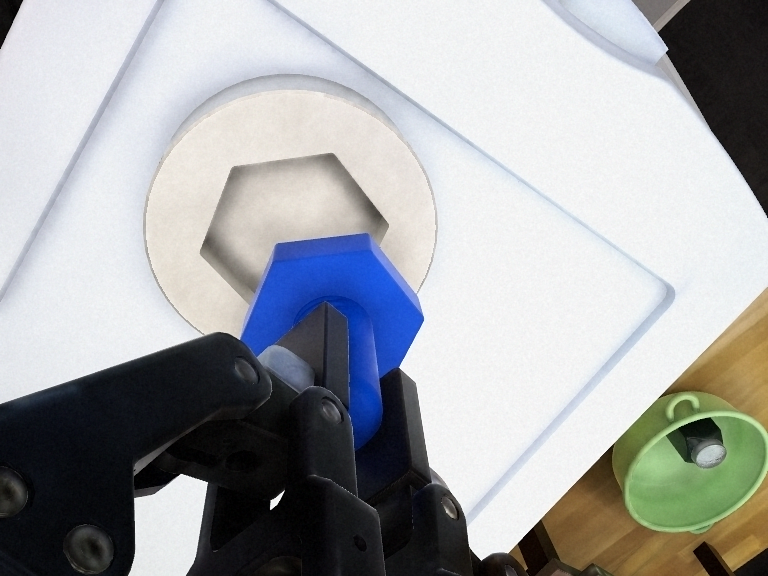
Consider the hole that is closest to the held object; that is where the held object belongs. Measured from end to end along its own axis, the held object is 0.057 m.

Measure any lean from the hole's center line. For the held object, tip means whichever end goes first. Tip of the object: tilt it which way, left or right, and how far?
4° to the left
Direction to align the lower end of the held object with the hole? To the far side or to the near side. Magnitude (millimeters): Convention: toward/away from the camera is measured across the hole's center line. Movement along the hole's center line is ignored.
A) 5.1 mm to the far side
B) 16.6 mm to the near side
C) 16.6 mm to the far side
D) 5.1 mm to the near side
B
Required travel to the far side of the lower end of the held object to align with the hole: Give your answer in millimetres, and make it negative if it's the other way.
-16.6
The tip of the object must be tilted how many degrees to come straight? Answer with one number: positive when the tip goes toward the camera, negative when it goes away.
+2°
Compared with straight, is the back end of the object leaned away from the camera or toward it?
Toward the camera
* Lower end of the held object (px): [332, 308]
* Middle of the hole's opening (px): [295, 239]
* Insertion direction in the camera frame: [-0.15, -0.45, 0.88]
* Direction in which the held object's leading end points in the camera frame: [-0.08, -0.43, 0.90]
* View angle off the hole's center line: 23°
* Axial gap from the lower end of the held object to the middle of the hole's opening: 16.4 mm
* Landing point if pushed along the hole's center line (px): [327, 283]
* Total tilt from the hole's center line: 5°
